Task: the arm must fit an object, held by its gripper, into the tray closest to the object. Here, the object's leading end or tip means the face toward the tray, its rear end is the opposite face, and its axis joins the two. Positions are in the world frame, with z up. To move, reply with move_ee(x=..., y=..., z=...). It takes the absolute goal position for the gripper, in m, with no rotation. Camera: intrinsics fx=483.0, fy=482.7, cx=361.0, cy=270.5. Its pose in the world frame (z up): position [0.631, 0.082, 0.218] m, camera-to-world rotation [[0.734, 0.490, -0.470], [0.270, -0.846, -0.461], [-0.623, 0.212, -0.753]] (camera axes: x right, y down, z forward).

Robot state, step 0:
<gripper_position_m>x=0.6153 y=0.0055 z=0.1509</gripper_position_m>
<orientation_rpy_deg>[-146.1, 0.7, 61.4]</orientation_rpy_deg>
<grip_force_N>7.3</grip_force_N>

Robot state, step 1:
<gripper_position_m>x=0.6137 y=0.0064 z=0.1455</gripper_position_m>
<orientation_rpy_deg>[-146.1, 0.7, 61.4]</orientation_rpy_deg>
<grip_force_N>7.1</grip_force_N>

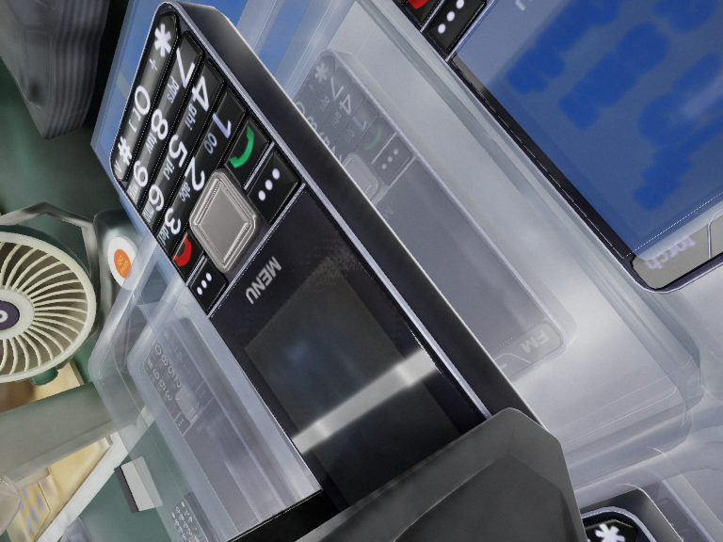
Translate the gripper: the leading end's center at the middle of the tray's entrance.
move_ee(x=0.6107, y=0.0049, z=0.1199)
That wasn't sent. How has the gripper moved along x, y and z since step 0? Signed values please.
x=-0.0016 y=0.0009 z=-0.0054
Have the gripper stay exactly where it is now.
move_ee(x=0.6137, y=0.0064, z=0.1455)
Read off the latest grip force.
7.1 N
